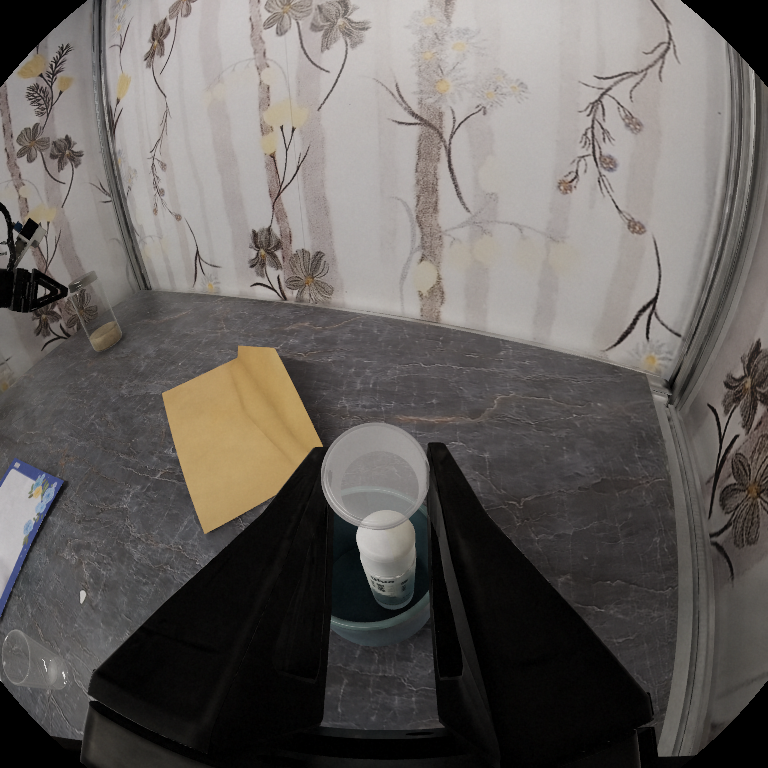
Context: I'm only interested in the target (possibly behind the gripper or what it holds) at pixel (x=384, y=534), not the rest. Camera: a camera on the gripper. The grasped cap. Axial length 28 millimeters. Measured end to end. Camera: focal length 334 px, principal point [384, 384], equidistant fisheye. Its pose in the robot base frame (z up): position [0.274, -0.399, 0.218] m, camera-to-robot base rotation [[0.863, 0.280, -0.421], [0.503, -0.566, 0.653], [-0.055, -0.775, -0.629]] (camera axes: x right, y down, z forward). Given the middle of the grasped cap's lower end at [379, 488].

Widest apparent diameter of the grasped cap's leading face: 83 px
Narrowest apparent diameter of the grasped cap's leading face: 81 px
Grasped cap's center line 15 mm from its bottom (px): [377, 481]
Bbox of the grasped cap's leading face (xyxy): [338, 448, 421, 530]
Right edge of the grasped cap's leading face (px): [420, 483]
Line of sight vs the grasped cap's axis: 8°
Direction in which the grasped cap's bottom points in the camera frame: [0.03, 0.43, 0.90]
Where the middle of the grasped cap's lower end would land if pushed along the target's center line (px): [385, 533]

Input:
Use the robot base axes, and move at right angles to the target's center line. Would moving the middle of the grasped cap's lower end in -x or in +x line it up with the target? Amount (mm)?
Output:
0 mm

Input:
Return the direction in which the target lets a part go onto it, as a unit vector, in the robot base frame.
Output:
[0.00, 0.00, -1.00]

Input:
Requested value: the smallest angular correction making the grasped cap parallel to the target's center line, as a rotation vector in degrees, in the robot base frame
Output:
[-21, -14, 0]

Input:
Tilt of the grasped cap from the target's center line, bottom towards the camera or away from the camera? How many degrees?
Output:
26° away

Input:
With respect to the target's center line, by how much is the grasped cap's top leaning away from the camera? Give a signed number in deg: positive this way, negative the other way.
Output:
-26
